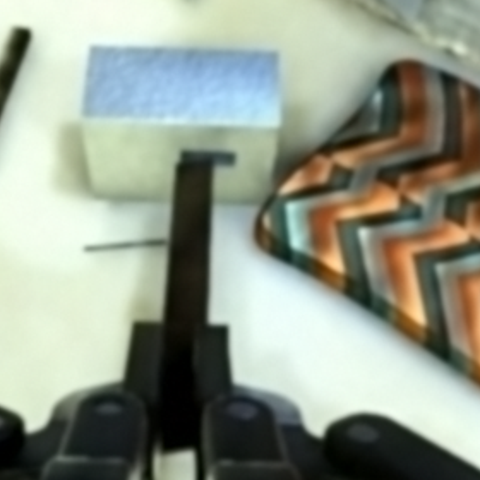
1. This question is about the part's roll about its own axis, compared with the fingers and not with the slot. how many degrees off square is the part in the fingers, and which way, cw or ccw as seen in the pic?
11° ccw
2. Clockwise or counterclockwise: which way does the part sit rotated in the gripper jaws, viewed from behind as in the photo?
Counterclockwise
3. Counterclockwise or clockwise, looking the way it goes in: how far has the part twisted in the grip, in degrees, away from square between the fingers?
counterclockwise, 11 degrees
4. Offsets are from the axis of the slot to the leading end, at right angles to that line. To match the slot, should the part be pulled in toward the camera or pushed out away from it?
Pushed out
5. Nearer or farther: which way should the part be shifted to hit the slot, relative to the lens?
Farther
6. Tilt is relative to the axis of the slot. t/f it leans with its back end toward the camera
true
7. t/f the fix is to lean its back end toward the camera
false
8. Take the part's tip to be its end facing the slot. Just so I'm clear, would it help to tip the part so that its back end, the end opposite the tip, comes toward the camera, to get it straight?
No
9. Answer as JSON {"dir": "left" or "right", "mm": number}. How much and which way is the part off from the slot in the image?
{"dir": "left", "mm": 3.6}
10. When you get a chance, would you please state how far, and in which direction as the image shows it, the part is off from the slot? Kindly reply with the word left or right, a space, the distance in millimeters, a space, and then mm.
left 3.6 mm
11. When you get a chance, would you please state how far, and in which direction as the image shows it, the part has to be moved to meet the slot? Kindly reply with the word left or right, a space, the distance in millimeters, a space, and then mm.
right 3.6 mm
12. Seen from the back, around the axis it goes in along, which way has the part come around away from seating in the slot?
Counterclockwise
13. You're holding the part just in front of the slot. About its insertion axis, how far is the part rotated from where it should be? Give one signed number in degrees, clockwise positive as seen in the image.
-11°
